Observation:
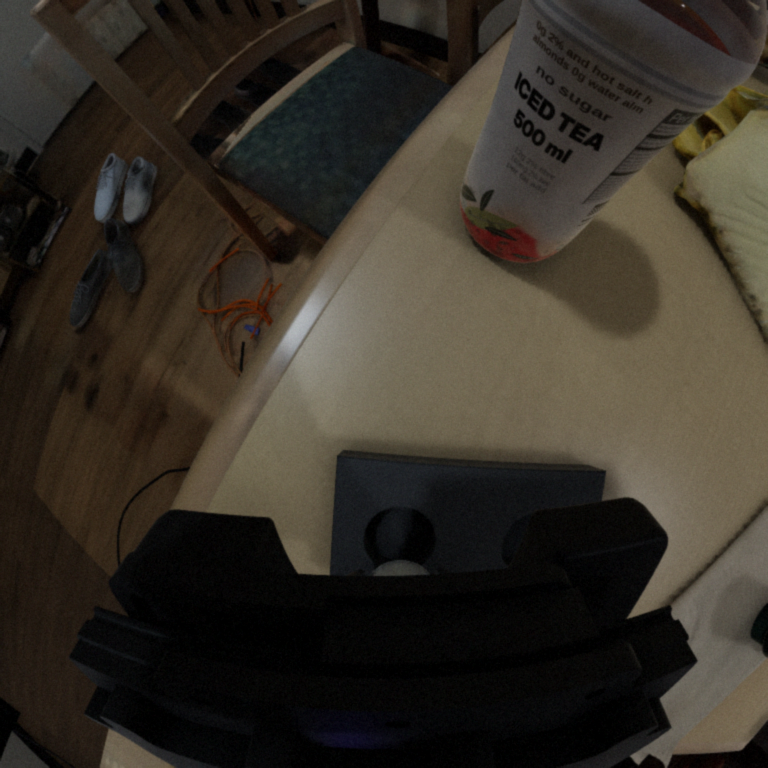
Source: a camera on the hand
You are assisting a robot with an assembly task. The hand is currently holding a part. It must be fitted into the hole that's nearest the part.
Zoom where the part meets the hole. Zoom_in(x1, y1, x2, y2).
zoom_in(280, 460, 520, 700)
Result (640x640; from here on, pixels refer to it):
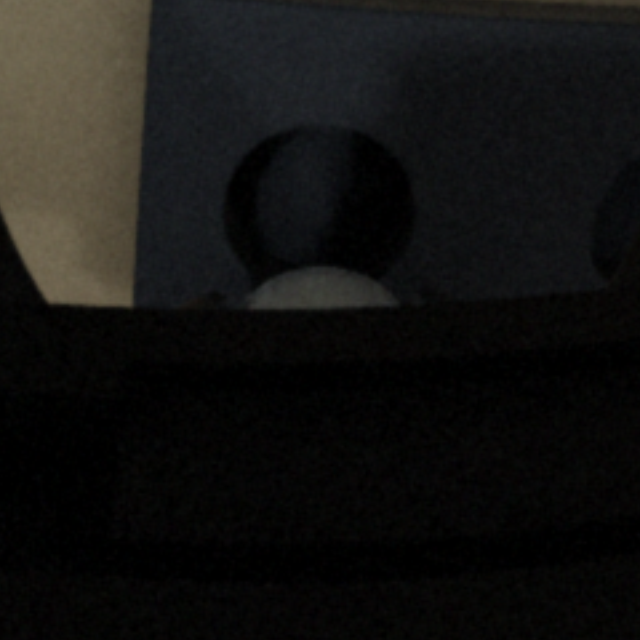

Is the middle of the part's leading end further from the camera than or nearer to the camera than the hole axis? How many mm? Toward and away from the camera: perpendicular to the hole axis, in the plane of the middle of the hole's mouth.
Further, 22.1 mm

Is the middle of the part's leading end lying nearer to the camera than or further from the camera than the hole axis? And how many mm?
Further, 22.1 mm
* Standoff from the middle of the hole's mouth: 10.8 mm

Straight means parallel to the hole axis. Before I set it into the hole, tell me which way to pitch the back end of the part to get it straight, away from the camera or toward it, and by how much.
Away from the camera by 11°

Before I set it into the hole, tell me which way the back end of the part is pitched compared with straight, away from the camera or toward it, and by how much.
Toward the camera by 11°
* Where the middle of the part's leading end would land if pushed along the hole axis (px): (320, 325)
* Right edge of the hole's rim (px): (415, 211)
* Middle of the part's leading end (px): (320, 353)
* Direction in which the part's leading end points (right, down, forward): [0.04, 0.23, 0.97]
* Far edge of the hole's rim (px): (319, 298)
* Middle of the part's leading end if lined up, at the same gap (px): (319, 237)
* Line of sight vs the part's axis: 19 deg
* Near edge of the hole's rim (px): (318, 124)
